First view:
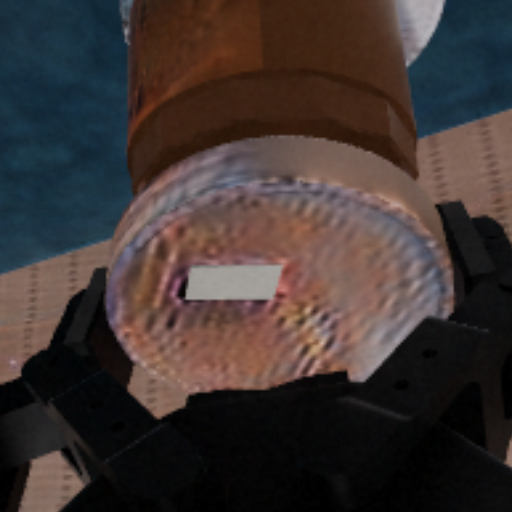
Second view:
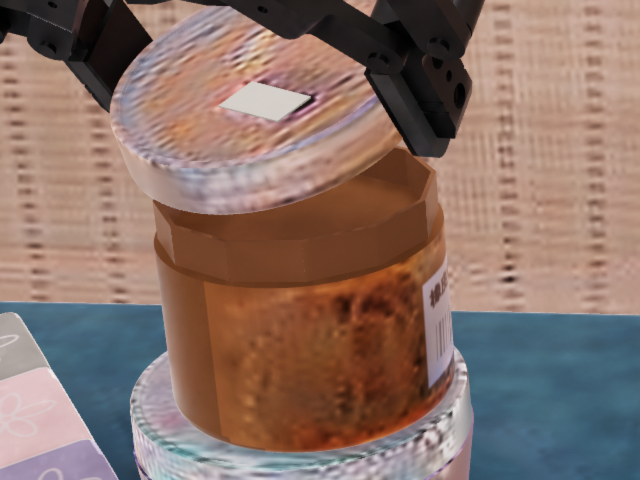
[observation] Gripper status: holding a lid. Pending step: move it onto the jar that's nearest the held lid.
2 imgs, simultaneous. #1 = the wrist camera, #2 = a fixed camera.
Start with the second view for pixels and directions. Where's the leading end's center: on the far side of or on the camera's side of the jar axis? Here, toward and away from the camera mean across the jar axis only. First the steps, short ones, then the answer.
The second view: leading end at (277, 112), jar at (294, 186)
The first view: leading end at (277, 270), jar at (274, 201)
Let g be the gap along the axis, d the offset away from the second view's camera, and s the offset to the right in the second view
s ≈ -2.5 mm
In the second view it looks 19.7 mm out along the axis: 0.93 g + 0.37 d = 19.7
In the first view it looks -0.5 mm across the axis (right is positive): 0.66 d - 0.75 s = -0.5
Solving: g = 22.6 mm, d = -3.6 mm
=> camera's side

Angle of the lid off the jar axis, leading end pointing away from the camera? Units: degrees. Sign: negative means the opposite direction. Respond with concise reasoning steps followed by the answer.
If it were straight, the lid would be seen about 71° from end-on
It's seen about 57° from end-on
Its rear end leans 71 - 57 = 14° towards the camera, so its leading end points away from the camera
=> 14

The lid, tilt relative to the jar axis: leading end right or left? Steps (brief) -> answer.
Leading end at (277, 112)
10 mm back along its center line: (266, 81)
If it were straight, that would be at (273, 76)
The difference has a component of 7.9 px left
At about 3.85 px/mm, that's 7.9 / 3.85 = 2.1 mm
Its rear end leans asin(2.1 / 10) = 12° that way, so its leading end points right
=> right
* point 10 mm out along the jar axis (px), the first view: (276, 233)
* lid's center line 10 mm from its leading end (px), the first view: (278, 299)
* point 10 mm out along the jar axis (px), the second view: (291, 151)
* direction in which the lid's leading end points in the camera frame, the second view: [0.27, 0.75, 0.60]
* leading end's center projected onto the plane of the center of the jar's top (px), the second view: (285, 191)
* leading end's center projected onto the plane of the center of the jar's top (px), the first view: (271, 192)
